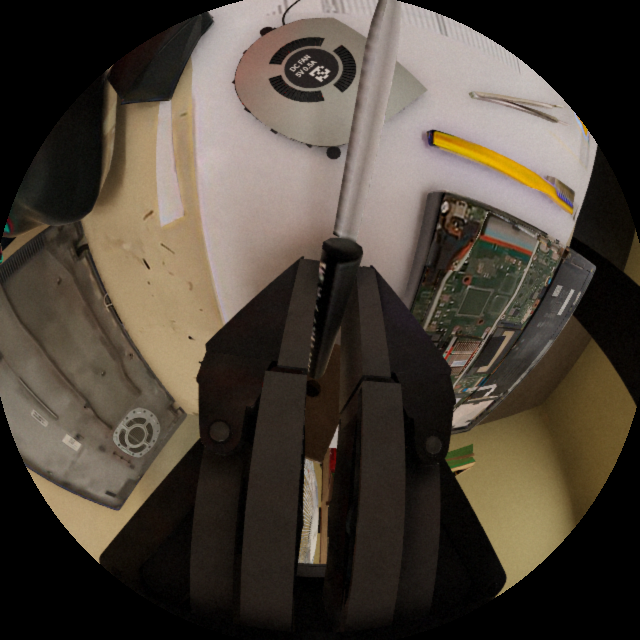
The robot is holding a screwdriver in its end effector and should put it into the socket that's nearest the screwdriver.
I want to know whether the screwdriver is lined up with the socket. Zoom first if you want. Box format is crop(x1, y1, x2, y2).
crop(250, 310, 360, 420)
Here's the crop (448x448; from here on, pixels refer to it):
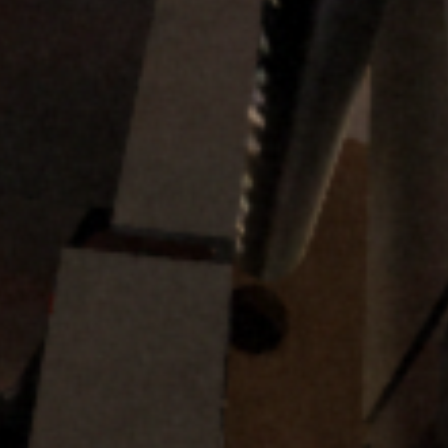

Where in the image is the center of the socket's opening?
(253, 318)

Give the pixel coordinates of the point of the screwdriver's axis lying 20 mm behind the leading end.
(284, 157)

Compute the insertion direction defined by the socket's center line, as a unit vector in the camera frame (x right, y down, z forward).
[-0.09, 0.60, 0.79]

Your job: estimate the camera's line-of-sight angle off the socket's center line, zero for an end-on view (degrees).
20

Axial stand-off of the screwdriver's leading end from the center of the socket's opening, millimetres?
28.8 mm

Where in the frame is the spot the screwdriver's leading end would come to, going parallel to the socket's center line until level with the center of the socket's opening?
(251, 320)

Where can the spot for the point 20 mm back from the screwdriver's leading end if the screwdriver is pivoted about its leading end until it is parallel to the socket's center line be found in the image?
(280, 160)

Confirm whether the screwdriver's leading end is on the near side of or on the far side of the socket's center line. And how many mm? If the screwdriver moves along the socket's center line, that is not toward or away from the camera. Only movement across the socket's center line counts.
0.4 mm to the near side

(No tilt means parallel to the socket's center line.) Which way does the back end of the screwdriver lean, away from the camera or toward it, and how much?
Away from the camera, 2 degrees.

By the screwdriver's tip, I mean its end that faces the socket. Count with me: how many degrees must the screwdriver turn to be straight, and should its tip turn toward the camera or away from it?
2 degrees, away from the camera.

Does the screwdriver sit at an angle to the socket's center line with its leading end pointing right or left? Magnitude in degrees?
1 deg left
